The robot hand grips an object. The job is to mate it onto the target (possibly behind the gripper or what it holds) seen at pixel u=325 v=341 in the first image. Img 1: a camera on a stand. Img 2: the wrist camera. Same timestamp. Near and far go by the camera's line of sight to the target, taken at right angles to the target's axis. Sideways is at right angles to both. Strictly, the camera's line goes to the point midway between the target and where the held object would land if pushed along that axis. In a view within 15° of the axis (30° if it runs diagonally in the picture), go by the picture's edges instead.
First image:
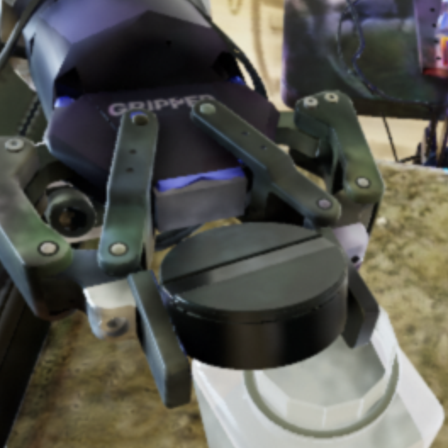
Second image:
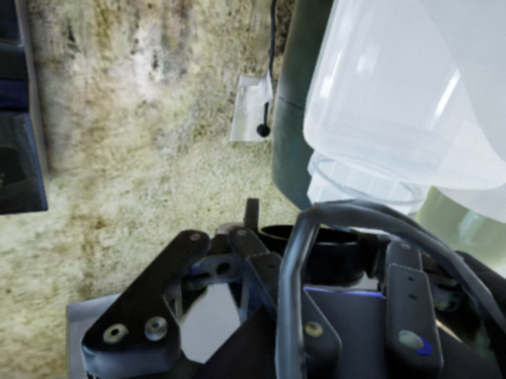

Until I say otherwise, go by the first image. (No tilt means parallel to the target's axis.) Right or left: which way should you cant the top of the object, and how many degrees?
Right, 4 degrees

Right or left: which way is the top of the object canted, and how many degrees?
Left, 4 degrees

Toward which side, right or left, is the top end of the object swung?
left

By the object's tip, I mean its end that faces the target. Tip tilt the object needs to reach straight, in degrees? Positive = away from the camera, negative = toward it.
+27°

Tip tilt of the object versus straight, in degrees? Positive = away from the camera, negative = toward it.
-27°

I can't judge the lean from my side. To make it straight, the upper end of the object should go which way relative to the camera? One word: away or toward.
toward

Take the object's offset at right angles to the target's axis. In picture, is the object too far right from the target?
No

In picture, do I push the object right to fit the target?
Yes
